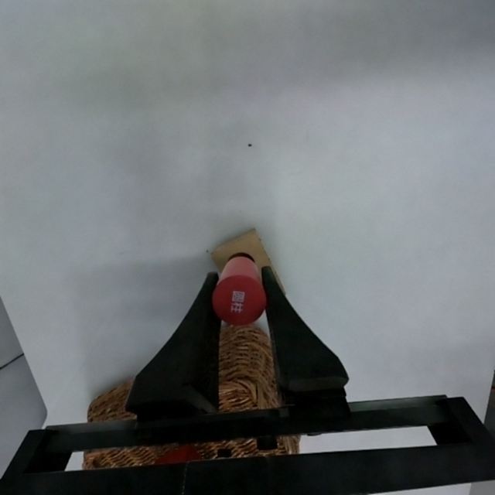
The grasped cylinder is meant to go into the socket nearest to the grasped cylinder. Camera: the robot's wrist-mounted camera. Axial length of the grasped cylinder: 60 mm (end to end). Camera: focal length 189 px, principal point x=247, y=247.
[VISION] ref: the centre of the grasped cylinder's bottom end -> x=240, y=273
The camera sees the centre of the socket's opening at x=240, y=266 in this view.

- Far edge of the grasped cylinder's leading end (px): x=238, y=289
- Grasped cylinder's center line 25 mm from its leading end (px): x=239, y=282
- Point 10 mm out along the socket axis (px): x=240, y=269
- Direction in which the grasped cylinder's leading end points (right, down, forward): [0.00, -0.12, 0.99]
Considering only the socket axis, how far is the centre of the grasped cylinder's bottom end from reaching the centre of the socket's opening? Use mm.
Unclear at this size: about 25 to 46 mm. A closer look would settle it.
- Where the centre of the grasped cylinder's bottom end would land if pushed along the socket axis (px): x=242, y=261
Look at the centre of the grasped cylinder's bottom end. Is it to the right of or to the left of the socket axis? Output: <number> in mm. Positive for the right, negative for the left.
+0.9
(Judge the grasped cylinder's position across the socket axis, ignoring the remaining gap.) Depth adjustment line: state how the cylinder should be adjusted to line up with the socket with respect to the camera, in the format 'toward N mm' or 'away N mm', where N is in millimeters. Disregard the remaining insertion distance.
away 5.6 mm
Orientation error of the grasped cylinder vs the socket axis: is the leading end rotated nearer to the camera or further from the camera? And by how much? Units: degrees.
5 degrees further
